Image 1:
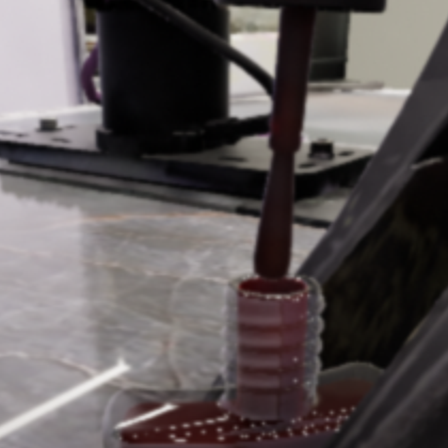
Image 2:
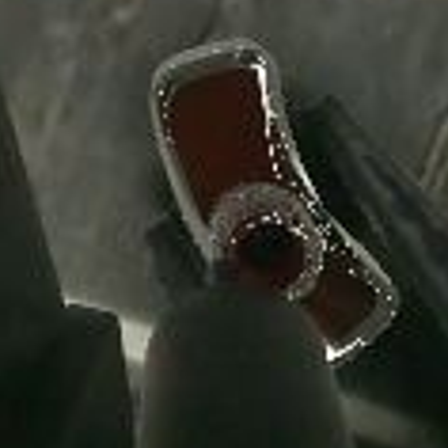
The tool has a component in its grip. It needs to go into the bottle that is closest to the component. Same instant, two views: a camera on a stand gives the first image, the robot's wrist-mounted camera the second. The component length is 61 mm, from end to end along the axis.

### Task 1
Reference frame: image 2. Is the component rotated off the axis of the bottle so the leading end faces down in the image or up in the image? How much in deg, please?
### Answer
up, 3 degrees
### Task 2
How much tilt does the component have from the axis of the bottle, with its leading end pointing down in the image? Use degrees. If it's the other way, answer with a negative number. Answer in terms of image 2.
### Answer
-3
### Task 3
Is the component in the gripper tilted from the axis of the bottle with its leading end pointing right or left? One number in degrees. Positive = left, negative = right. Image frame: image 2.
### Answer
0
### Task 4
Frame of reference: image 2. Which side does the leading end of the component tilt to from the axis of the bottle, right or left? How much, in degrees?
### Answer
0 degrees
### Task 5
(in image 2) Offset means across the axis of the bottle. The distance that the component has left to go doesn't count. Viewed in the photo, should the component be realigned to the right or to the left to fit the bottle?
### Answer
Right
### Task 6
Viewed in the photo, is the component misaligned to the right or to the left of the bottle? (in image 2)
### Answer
Left
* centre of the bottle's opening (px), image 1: (272, 285)
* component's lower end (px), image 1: (270, 276)
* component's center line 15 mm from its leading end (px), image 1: (285, 126)
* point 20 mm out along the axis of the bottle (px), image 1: (280, 94)
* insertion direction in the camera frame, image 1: [0.01, 0.89, 0.46]
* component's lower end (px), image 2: (225, 269)
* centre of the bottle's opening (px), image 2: (269, 258)
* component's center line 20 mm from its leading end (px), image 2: (232, 343)
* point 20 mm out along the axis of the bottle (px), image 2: (283, 315)
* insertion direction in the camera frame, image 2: [-0.06, -0.30, 0.95]
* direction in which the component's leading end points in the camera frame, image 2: [-0.06, -0.36, 0.93]
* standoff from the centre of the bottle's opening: 3 mm
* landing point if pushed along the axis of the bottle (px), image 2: (225, 263)
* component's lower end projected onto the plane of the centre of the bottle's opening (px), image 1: (269, 299)
